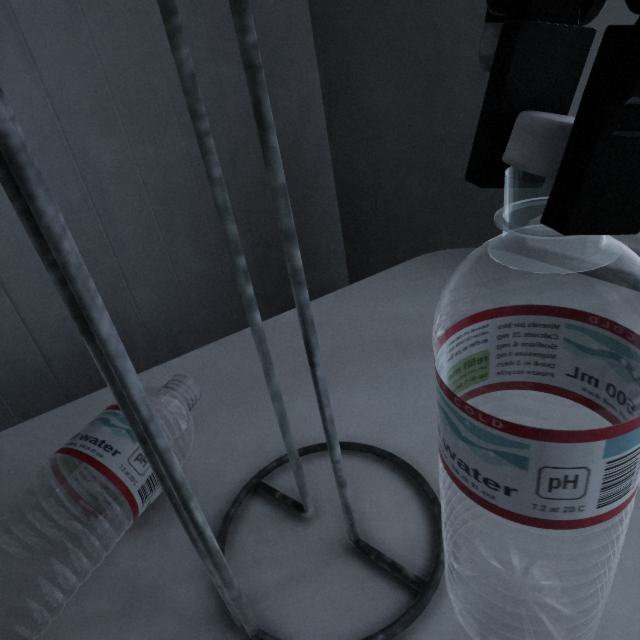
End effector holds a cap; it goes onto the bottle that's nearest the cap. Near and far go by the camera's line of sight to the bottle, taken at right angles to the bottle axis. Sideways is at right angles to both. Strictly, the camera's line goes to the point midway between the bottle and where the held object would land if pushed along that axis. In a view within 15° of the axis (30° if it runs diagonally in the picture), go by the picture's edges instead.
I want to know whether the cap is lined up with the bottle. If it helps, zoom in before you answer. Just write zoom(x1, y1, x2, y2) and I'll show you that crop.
zoom(370, 30, 640, 300)
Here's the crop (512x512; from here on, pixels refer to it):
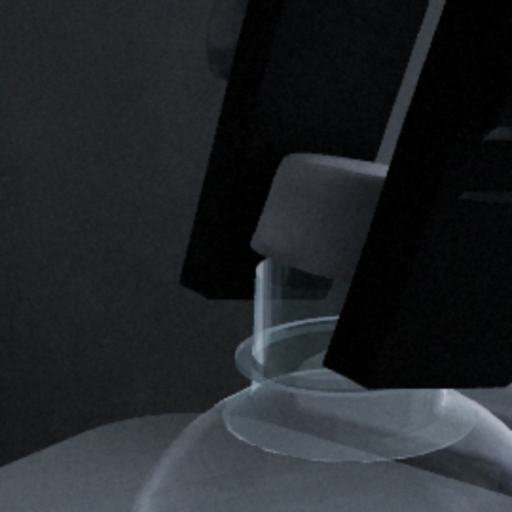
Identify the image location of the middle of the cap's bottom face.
(360, 267)
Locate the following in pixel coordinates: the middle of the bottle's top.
(348, 347)
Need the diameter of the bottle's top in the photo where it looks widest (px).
236
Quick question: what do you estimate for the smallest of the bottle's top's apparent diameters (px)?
73
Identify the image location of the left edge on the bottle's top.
(235, 348)
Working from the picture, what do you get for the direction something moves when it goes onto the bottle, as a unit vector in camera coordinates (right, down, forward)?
[0.16, 0.85, 0.50]
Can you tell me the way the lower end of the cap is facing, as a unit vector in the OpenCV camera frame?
[-0.14, 0.84, 0.52]
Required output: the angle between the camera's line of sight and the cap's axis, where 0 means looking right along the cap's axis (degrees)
82
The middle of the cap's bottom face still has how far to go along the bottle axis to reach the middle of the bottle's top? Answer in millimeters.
10 mm
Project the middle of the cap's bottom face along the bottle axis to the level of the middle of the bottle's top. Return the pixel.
(352, 347)
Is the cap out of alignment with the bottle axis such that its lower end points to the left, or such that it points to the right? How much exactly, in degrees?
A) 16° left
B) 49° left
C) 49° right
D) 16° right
A
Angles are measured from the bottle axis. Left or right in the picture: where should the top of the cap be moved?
Left
